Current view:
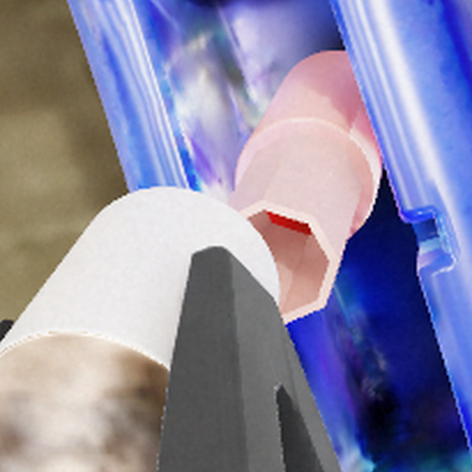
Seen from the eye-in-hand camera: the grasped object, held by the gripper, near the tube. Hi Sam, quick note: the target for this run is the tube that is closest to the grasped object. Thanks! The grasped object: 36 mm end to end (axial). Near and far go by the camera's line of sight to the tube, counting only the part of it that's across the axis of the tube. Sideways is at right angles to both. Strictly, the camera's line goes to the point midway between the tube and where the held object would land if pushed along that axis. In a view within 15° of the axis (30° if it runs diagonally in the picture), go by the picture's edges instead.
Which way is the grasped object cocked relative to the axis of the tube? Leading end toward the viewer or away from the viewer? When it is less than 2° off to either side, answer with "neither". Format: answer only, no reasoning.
neither
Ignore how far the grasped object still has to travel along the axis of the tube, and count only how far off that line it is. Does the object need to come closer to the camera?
No.
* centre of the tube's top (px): (271, 264)
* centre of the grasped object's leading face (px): (178, 281)
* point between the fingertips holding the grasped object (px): (126, 308)
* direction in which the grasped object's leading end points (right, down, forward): [0.24, -0.48, 0.84]
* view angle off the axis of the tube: 27°
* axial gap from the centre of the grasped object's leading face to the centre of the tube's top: 31.1 mm
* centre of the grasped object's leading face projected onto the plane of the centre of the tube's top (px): (229, 190)
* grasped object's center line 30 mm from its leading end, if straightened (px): (106, 408)
